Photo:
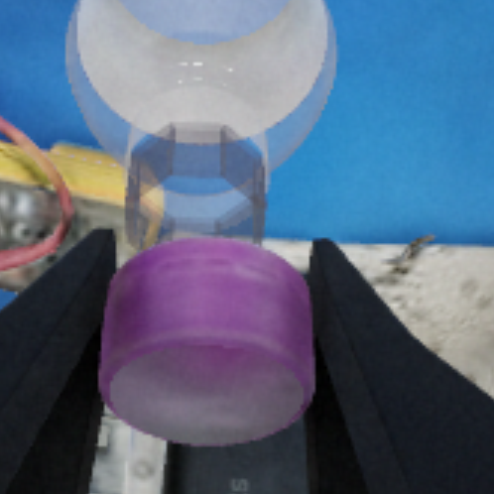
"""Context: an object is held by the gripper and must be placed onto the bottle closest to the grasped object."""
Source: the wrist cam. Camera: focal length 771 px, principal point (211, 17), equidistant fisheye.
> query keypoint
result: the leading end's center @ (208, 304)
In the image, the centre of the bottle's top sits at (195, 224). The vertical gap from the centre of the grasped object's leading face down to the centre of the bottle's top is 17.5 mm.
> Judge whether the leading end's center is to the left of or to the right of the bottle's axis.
Right
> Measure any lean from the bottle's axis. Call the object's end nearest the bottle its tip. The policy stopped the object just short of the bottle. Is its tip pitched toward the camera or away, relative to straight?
Its tip is pitched toward the camera.
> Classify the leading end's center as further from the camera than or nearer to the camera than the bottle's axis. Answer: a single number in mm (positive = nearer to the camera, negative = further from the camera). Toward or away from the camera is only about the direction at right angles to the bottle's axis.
-0.3
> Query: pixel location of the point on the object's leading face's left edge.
(107, 300)
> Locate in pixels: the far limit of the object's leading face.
(206, 361)
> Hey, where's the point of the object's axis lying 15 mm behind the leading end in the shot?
(206, 387)
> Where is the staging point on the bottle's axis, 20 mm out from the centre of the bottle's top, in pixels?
(192, 315)
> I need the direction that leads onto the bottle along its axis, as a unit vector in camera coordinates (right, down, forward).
[0.00, -0.45, 0.89]
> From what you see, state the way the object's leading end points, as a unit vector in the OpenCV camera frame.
[0.02, -0.50, 0.87]
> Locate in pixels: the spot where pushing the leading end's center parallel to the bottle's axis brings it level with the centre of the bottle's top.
(209, 226)
